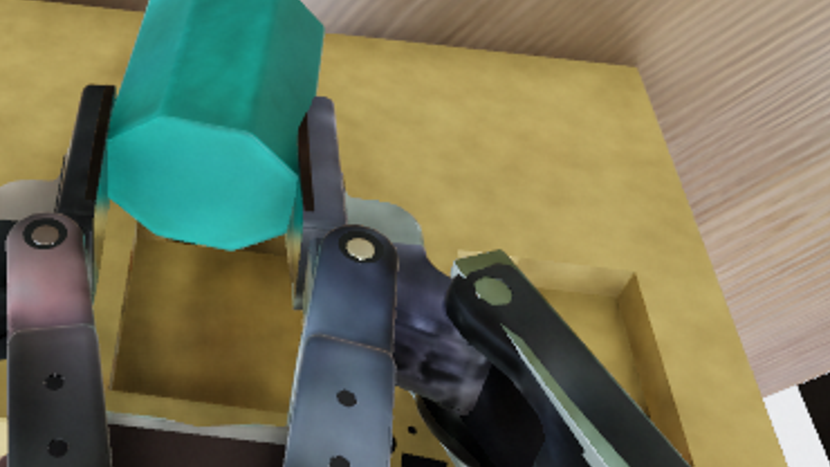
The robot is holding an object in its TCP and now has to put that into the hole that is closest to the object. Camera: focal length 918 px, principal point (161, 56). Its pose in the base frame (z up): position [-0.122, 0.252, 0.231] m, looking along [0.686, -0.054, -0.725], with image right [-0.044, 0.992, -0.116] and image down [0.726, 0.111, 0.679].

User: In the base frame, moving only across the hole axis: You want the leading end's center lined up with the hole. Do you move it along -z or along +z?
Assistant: +z
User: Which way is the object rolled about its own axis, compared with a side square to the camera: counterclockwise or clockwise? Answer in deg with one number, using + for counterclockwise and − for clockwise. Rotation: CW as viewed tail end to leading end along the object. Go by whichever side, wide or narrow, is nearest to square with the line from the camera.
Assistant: -4
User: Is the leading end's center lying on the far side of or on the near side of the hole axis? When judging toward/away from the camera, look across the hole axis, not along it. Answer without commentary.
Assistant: Far side
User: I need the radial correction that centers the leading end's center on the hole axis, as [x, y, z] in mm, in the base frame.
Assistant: [0.0, 4.5, 21.3]
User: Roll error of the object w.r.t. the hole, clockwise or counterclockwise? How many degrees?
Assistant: 5 degrees clockwise
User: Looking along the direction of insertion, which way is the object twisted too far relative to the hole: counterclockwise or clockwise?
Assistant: clockwise
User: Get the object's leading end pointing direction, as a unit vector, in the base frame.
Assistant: [1.00, 0.00, -0.05]
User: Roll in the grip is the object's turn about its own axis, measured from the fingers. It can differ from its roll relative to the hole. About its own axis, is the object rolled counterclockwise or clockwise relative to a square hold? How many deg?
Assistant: 8 degrees clockwise
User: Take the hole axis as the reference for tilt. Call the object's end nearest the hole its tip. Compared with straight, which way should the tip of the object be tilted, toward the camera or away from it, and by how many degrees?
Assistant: Toward the camera, 3°
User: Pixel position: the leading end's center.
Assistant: (211, 164)
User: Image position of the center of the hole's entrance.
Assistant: (216, 304)
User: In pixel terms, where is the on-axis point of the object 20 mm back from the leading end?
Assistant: (219, 103)
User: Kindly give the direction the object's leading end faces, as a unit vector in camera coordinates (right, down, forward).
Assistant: [-0.04, 0.69, 0.72]
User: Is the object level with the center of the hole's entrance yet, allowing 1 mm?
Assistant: No
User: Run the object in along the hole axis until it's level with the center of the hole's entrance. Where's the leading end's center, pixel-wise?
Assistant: (203, 221)
